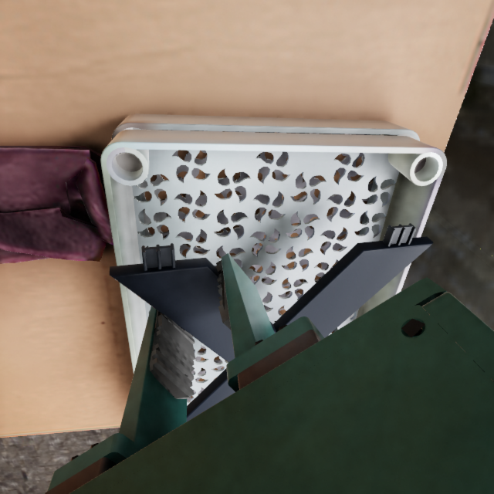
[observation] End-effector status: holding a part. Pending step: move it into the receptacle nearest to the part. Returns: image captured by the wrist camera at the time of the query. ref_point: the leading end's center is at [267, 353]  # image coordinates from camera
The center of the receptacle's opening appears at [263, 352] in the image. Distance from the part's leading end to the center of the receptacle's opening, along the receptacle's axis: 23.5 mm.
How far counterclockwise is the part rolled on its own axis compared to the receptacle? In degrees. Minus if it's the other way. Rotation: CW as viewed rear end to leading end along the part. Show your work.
Across its leading end, its midline runs from [130, 375] to [382, 334]
Matched to the receptacle, that would run from [130, 375] to [382, 334]
So it's rolled about 0°
Answer: 0
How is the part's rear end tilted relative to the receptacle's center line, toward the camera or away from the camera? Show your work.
If it were straight, the part would be seen about 50° from end-on
It's seen about 56° from end-on
Its rear end leans 56 - 50 = 6° away from the camera, so its leading end points toward the camera
Answer: away
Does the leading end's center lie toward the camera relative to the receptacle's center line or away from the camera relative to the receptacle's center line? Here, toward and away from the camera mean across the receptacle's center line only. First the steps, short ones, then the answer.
Leading end at [267, 353], receptacle at [263, 352]
Gap along the axis ≈ 23.5 mm
Pushed straight in, it lands at [260, 324]
Its miss has a component of 28.0 px toward the camera
Scale that way ≈ 1.04 px/mm
Offset = 28.0 / 1.04 = 26.9 mm
Answer: toward
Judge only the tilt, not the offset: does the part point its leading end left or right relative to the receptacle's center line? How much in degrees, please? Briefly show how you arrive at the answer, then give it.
Leading end at [267, 353]
10 mm back along its center line: [272, 367]
If it were straight, that would be at [270, 366]
The difference has a component of 1.5 px right
At about 1.76 px/mm, that's 1.5 / 1.76 = 0.9 mm
Its rear end leans asin(0.9 / 10) = 5° that way, so its leading end points left
Answer: left, 5 deg
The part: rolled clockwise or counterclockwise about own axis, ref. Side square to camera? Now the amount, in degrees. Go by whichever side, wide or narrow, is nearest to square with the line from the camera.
clockwise, 18 deg
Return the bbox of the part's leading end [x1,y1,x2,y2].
[106, 219, 432, 451]
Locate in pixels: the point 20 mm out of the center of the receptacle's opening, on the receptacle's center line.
[268, 377]
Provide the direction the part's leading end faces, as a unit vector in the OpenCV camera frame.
[-0.25, -0.59, 0.77]
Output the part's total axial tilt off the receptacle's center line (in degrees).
7 deg
